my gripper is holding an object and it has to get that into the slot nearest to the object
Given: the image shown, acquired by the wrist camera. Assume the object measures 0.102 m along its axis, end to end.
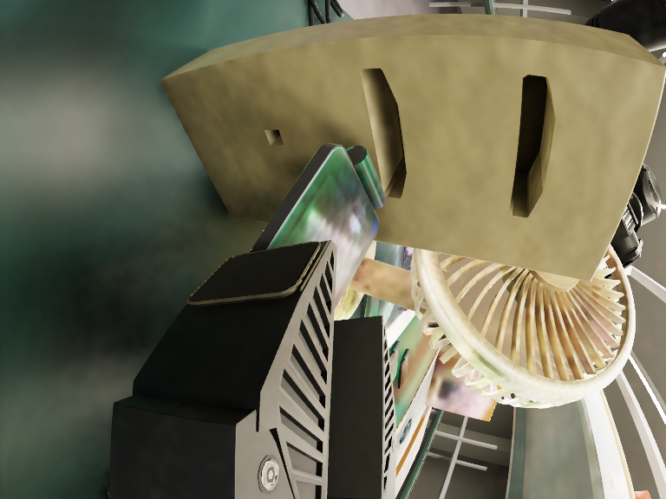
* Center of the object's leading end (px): (371, 170)
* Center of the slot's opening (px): (387, 139)
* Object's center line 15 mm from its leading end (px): (351, 203)
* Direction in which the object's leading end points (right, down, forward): [0.49, -0.84, 0.25]
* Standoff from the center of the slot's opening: 3.8 mm
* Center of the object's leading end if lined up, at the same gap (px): (384, 145)
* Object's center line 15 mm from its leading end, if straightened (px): (355, 196)
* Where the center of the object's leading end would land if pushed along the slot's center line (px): (374, 164)
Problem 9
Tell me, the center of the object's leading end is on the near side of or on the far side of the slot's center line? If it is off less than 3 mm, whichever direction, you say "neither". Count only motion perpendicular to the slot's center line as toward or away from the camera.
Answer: Far side
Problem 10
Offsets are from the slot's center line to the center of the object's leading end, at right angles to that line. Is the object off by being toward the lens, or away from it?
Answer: Away from the lens, 12.7 mm.
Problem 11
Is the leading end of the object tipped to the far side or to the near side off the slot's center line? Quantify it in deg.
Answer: 18.4° to the near side
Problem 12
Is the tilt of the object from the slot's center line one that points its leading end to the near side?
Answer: Yes
